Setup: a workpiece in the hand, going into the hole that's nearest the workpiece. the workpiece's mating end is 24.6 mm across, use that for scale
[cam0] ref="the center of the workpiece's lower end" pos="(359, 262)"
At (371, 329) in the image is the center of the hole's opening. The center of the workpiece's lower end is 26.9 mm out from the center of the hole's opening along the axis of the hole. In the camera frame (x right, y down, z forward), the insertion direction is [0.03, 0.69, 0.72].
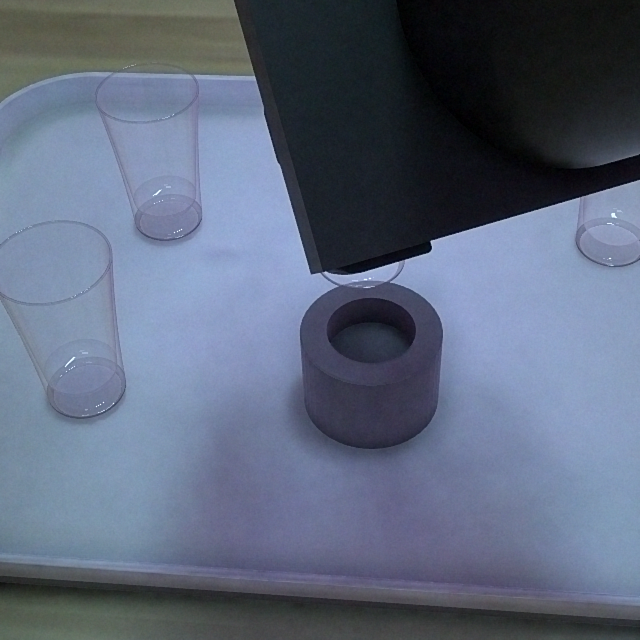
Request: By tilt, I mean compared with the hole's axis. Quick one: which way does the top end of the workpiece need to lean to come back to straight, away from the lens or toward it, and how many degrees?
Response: Toward the lens, 2.2°
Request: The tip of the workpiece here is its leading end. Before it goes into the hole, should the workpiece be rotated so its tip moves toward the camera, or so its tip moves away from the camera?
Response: It should be rotated so its tip moves away from the camera.
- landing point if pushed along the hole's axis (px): (360, 331)
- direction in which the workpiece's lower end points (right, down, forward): [0.02, 0.72, 0.70]
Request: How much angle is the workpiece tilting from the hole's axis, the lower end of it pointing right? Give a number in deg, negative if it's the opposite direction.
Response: -0.7
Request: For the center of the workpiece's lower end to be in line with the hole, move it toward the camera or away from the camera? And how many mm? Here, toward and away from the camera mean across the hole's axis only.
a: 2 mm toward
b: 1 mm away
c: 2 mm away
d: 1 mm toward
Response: b
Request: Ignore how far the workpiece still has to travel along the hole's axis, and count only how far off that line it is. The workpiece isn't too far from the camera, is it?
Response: No, it isn't.
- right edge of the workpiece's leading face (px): (404, 262)
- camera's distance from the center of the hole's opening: 30.9 cm
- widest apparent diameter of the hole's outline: 89 px
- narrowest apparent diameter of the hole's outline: 65 px
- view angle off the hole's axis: 43.2°
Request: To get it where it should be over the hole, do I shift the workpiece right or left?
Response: right
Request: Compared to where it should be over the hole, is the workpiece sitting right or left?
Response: left
